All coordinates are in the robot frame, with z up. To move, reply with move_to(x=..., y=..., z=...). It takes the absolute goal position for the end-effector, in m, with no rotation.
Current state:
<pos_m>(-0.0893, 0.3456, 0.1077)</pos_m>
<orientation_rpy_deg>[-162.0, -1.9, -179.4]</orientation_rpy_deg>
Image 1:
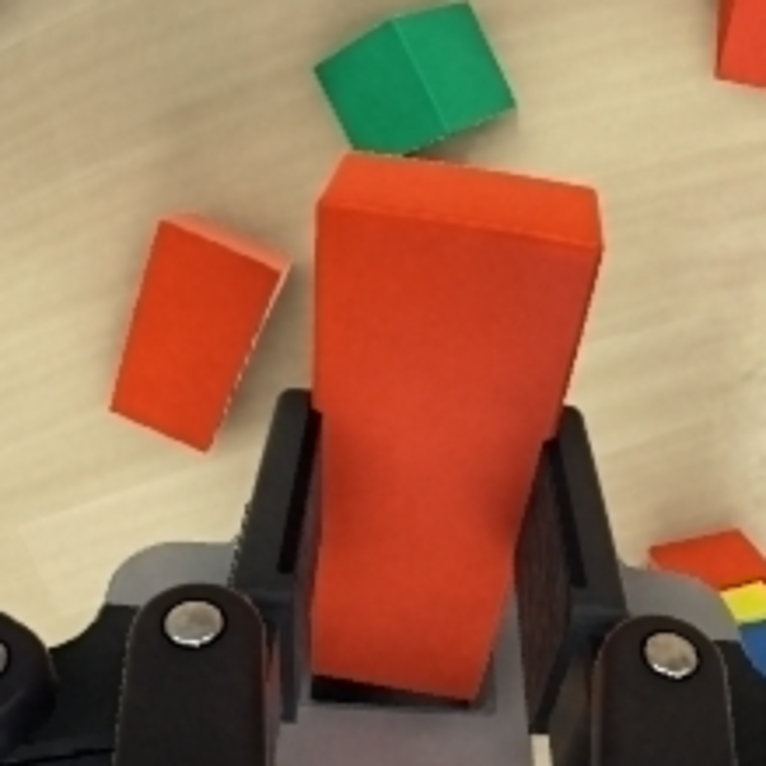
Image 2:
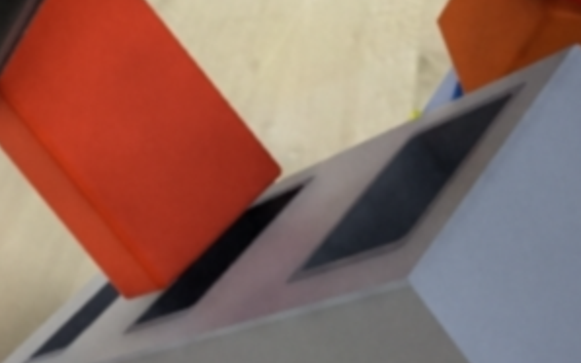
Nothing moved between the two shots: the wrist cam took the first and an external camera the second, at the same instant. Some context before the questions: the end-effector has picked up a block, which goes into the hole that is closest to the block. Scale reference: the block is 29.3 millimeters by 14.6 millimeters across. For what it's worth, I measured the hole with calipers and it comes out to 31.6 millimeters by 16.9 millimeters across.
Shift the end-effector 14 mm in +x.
move_to(x=-0.0753, y=0.3456, z=0.1077)

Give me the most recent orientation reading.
[-162.0, -1.9, -179.4]
